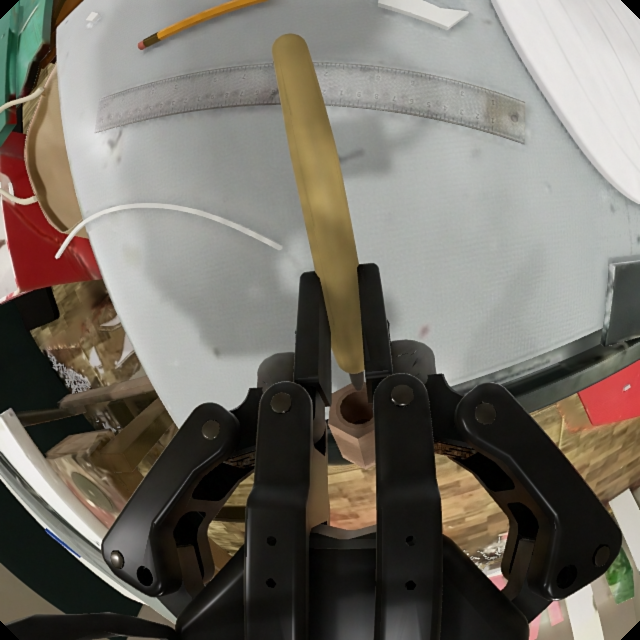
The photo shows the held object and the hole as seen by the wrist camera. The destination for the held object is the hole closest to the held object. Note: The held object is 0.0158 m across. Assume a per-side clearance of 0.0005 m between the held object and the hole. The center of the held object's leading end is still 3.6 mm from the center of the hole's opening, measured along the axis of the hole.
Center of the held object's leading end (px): [358, 387]
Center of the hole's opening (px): [358, 407]
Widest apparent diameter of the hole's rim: 37 px
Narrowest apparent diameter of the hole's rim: 32 px
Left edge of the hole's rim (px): [339, 411]
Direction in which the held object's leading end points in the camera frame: [0.19, 0.73, 0.65]
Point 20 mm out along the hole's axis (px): [353, 385]
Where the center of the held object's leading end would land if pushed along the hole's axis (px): [359, 391]
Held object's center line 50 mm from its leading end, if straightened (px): [343, 310]

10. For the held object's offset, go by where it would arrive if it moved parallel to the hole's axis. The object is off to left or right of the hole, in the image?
Right

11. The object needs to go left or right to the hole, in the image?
Left

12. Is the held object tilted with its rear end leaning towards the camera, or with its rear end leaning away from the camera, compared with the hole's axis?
Away

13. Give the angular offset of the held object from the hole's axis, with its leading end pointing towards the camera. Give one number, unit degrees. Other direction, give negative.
5

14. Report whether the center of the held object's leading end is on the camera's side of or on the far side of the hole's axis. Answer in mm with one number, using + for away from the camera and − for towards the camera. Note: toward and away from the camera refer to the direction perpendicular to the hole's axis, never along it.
8.1
